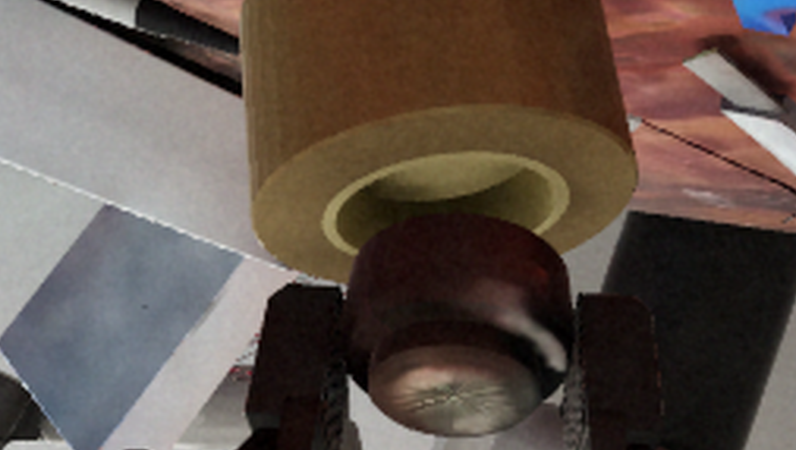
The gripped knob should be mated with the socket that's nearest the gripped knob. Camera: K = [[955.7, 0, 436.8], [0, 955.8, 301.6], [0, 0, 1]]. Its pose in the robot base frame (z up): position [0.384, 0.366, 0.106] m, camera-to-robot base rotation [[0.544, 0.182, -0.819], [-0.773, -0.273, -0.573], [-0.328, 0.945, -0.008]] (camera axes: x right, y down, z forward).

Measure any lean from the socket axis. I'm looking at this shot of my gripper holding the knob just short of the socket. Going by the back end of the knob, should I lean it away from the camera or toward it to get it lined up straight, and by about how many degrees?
Away from the camera, 16.3°
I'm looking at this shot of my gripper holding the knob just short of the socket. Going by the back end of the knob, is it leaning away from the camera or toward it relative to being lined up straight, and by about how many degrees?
Toward the camera, 16.3°
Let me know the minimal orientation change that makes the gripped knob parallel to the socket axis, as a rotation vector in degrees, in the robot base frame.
[14, -5, -10]
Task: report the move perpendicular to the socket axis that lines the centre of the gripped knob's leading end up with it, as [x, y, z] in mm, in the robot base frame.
[-3.4, -2.9, 1.6]
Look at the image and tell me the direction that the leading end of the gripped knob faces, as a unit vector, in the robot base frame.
[-0.60, -0.16, -0.78]
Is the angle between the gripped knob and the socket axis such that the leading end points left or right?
Right
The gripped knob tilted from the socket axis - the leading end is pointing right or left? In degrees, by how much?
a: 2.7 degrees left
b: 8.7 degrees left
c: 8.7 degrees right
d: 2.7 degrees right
c
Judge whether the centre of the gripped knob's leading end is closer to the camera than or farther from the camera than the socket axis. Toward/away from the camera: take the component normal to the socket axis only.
Closer
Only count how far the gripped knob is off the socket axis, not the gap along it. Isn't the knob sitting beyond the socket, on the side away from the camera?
No
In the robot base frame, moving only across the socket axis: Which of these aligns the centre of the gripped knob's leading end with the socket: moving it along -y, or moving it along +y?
-y
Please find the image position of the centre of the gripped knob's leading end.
(459, 285)
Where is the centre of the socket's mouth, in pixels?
(446, 215)
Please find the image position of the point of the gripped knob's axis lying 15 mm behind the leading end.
(454, 383)
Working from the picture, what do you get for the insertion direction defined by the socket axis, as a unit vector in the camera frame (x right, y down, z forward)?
[-0.12, -0.93, 0.35]
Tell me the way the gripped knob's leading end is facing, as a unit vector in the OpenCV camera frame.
[0.06, -0.81, 0.59]
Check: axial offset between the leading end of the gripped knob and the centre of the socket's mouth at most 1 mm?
No
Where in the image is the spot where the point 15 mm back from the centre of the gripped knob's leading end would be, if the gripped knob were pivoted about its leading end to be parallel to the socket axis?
(474, 395)
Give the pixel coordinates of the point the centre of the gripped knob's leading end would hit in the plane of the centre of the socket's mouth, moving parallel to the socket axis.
(447, 200)
